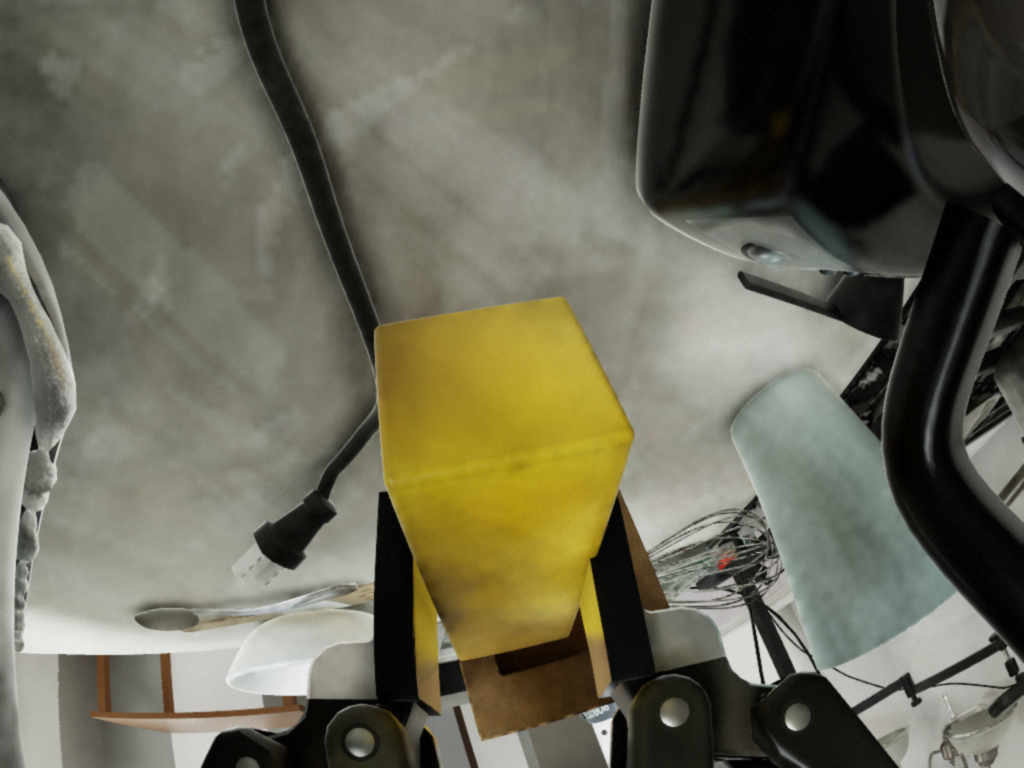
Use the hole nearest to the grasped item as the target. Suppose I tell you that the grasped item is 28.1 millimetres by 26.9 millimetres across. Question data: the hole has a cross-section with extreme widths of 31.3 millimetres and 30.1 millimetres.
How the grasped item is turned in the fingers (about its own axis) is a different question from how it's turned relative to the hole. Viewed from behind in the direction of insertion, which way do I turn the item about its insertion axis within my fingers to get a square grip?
Clockwise
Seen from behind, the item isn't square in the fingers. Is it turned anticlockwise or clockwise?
anticlockwise
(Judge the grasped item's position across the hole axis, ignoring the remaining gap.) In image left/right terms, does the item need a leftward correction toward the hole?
No
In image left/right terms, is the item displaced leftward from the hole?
Yes
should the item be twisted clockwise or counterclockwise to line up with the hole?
counterclockwise
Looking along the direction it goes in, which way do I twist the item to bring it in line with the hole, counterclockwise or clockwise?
Twist it 2° counterclockwise.
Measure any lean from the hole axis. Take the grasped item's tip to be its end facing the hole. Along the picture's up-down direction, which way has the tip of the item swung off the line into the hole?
Downward
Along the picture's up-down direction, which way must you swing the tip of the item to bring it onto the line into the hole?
Upward
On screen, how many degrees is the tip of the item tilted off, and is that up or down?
5°, down
